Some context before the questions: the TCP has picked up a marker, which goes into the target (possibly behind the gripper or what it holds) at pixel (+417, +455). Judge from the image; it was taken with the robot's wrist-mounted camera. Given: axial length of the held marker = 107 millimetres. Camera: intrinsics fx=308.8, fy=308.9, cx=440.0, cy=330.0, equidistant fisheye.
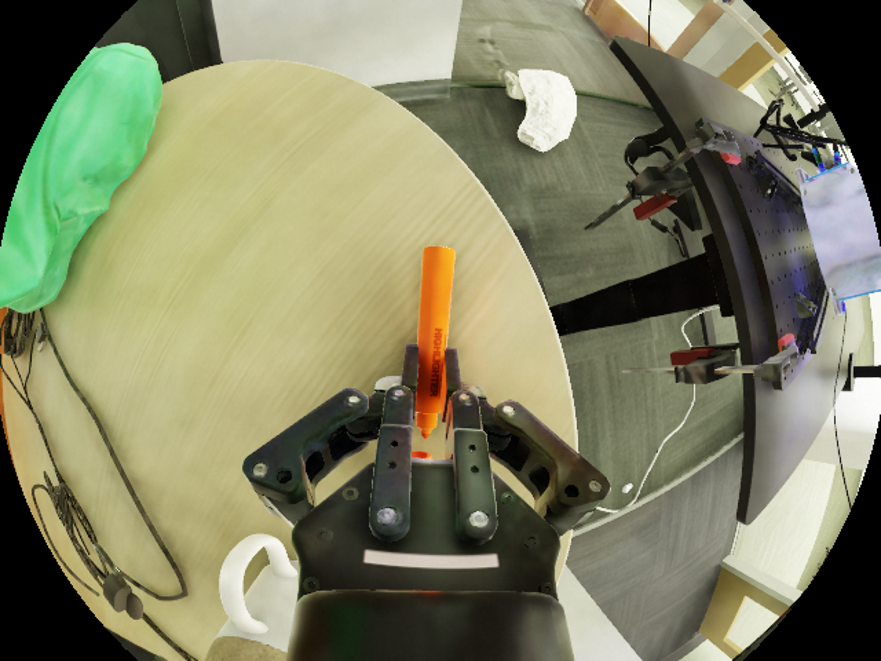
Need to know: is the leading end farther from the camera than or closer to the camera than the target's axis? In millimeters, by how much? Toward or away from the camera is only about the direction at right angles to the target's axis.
Unclear from this view: probably between 7.0 mm closer and 4.0 mm farther. I'd look again from closer, or from another side.
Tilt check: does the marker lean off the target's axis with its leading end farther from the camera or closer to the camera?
Farther
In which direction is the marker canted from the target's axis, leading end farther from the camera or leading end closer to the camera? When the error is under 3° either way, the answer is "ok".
Farther
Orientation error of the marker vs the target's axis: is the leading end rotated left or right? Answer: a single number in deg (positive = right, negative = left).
-4.8
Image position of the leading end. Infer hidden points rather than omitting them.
[425, 440]
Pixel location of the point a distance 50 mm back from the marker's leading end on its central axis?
[431, 352]
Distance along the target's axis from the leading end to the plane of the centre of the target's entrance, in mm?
9.0 mm
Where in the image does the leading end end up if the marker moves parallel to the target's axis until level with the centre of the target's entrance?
[425, 455]
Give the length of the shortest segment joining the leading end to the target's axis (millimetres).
4.8 mm
